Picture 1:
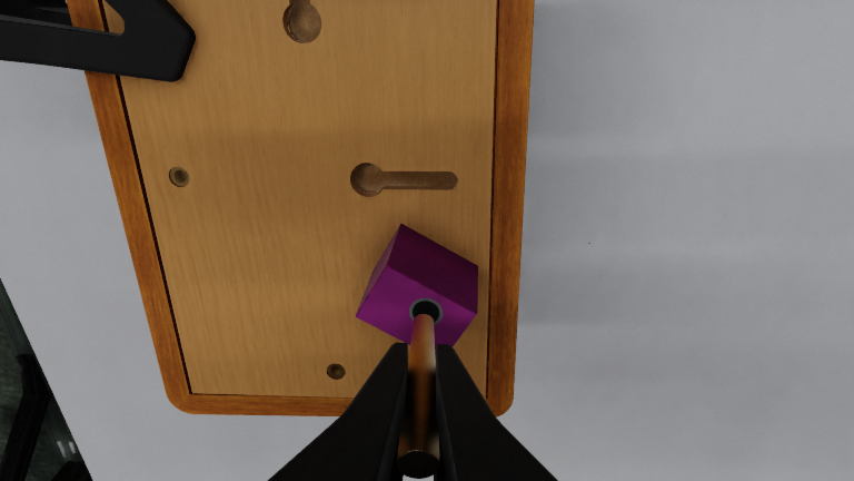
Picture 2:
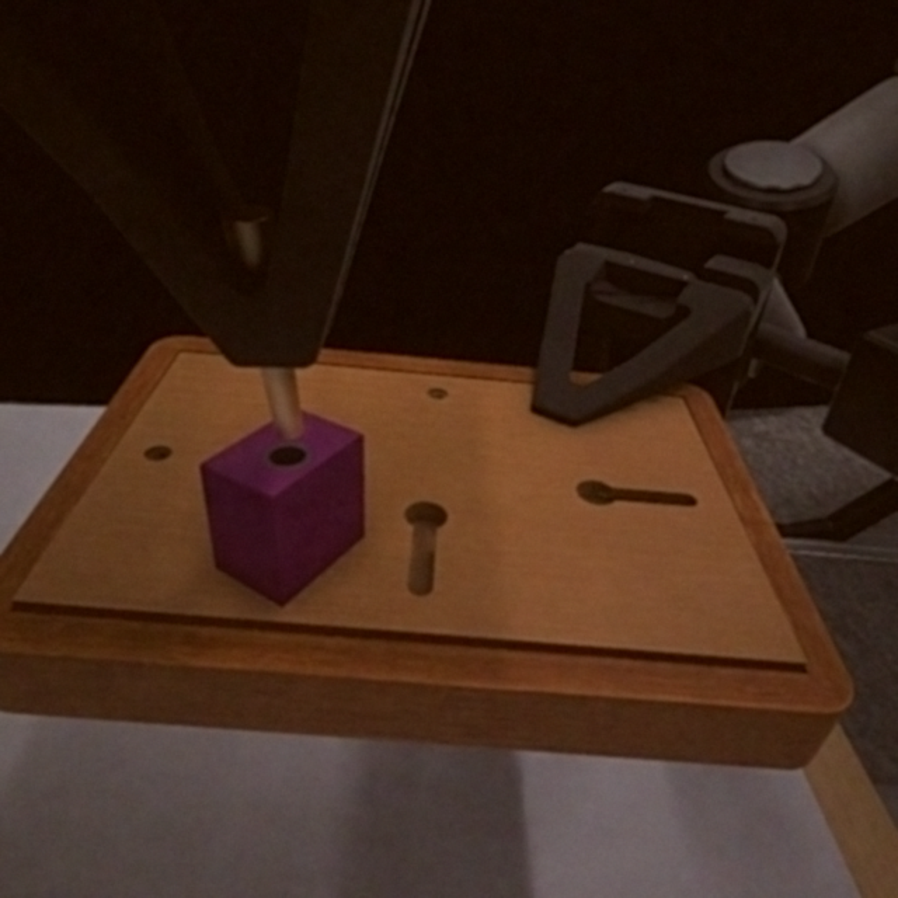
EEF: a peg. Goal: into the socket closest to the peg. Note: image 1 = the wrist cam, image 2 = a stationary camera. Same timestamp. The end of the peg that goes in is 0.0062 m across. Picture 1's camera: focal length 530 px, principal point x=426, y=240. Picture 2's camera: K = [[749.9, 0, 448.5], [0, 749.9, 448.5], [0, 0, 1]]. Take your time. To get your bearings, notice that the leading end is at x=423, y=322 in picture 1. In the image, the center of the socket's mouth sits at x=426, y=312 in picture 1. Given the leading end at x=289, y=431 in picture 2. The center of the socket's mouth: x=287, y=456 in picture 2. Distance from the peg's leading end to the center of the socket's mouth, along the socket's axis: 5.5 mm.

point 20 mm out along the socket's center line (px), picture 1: x=417, y=361
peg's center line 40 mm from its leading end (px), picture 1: x=418, y=461
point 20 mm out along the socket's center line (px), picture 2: x=279, y=360
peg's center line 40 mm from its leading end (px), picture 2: x=247, y=218
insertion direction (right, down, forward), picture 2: [-0.05, 0.84, 0.54]
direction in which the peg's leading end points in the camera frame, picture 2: [0.03, 0.80, 0.60]
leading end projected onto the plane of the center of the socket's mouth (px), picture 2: x=291, y=455
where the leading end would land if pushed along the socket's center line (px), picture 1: x=425, y=310
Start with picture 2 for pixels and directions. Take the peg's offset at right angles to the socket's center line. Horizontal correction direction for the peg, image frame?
left
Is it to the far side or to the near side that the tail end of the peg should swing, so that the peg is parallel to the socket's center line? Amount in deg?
far side, 3 degrees
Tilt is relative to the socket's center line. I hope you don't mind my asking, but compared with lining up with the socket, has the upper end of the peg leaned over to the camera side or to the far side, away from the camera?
Camera side
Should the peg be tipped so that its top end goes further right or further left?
right
